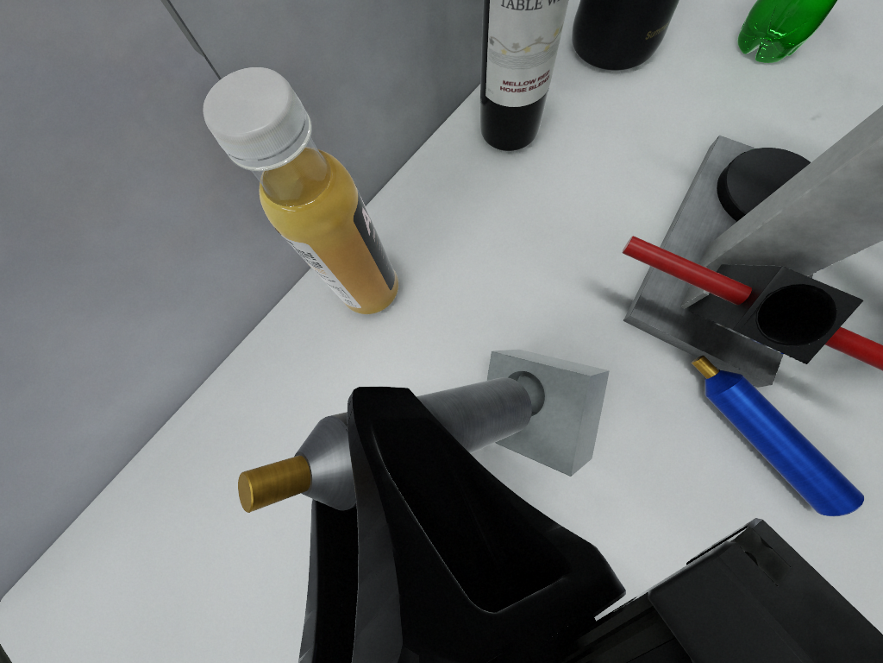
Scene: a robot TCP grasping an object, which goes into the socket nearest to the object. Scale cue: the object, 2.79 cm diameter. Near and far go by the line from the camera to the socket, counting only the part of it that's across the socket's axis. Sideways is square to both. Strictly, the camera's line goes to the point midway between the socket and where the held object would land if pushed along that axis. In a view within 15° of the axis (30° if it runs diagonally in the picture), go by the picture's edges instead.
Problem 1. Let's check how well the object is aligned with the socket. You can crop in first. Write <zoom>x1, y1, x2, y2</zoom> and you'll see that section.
<zoom>420, 300, 660, 540</zoom>
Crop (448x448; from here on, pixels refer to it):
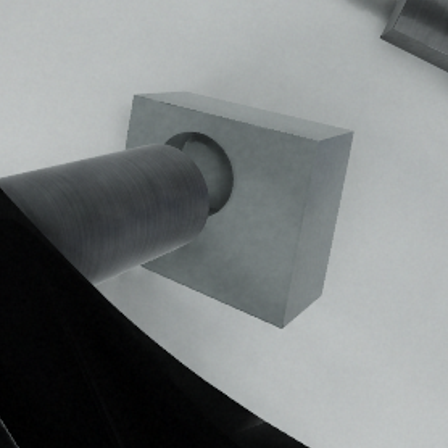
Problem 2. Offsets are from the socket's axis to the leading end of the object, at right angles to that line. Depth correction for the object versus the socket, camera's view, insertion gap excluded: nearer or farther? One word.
farther
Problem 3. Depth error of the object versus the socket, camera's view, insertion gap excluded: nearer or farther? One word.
nearer
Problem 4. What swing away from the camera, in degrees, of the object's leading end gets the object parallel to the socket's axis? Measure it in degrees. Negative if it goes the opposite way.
3
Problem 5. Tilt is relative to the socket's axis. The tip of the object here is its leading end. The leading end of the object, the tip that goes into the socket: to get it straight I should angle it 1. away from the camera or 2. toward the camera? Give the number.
1
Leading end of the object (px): [165, 194]
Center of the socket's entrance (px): [192, 174]
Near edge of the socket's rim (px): [230, 163]
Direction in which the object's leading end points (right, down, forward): [0.68, -0.03, 0.74]
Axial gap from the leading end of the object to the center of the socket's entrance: 43.4 mm
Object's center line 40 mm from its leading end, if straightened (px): [77, 220]
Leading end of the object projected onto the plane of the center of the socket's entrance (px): [231, 173]
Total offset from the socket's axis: 14.0 mm
